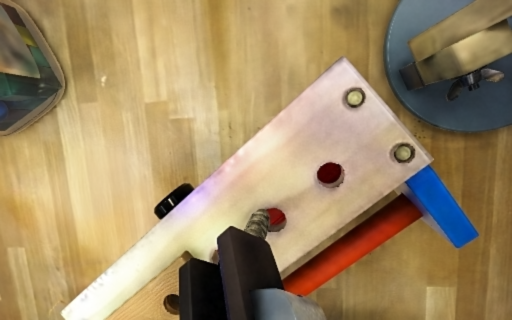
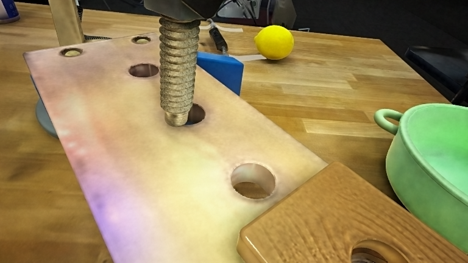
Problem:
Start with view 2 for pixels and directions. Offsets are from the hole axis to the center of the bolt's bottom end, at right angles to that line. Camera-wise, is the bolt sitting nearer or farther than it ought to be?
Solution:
nearer
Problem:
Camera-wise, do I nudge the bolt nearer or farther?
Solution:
farther
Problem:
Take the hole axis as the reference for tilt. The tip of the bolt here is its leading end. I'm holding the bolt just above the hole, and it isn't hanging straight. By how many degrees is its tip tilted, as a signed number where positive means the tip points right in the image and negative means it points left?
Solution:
-4°
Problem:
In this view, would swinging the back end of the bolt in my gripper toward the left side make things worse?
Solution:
No
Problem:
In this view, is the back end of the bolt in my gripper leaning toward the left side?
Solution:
No
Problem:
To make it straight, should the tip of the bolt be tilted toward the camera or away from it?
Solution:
The tip should be tilted 3° toward the camera.
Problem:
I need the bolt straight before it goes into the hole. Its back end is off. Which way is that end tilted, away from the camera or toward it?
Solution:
Toward the camera.
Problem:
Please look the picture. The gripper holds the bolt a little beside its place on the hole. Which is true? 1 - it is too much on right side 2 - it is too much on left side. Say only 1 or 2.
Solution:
2
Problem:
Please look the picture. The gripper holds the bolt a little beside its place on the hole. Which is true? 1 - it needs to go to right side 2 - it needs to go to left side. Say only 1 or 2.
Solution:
1
